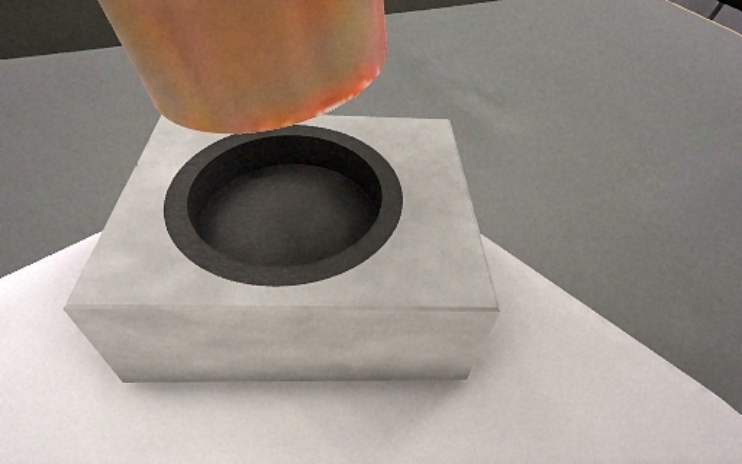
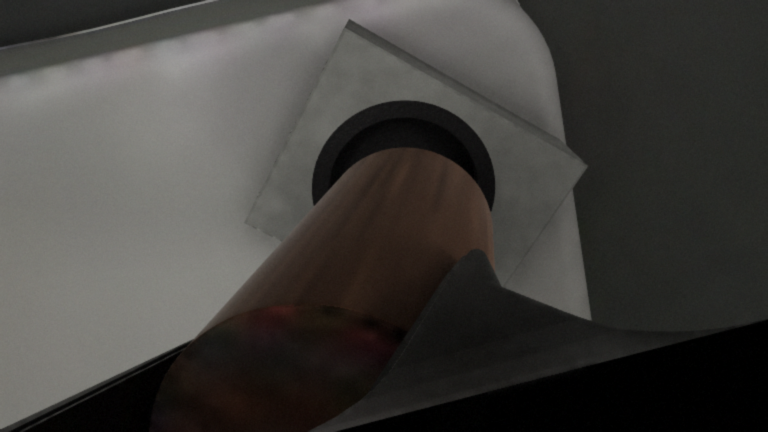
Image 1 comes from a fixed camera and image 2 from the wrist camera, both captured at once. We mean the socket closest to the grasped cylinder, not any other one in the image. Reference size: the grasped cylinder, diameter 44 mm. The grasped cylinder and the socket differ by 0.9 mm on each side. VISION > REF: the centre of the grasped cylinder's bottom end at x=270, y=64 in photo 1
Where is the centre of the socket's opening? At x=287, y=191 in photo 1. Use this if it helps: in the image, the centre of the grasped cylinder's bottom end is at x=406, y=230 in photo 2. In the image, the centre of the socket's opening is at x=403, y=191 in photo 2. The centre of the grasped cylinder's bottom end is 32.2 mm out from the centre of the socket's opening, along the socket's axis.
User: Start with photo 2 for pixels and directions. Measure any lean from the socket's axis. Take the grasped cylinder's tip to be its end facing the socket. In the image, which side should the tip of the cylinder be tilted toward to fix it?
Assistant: Left

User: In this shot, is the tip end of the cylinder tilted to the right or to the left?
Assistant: It's tilted to the right.

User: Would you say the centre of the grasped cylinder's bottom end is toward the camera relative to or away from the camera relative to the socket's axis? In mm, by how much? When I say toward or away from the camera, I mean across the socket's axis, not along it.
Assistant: 0 mm

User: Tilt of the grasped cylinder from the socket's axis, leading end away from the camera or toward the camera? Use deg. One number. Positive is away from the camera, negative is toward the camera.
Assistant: 5

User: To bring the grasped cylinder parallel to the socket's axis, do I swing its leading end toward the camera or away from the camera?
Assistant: Toward
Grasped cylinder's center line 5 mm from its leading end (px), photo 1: x=263, y=37
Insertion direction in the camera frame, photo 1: [-0.06, 0.68, 0.73]
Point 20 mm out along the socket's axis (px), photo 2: x=406, y=215
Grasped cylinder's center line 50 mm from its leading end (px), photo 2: x=377, y=312
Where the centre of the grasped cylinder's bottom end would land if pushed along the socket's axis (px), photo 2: x=402, y=190
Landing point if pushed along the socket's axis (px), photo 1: x=284, y=191

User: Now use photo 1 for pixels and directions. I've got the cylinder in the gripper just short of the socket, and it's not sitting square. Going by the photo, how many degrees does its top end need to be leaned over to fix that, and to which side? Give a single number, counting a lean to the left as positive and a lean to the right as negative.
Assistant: -10°
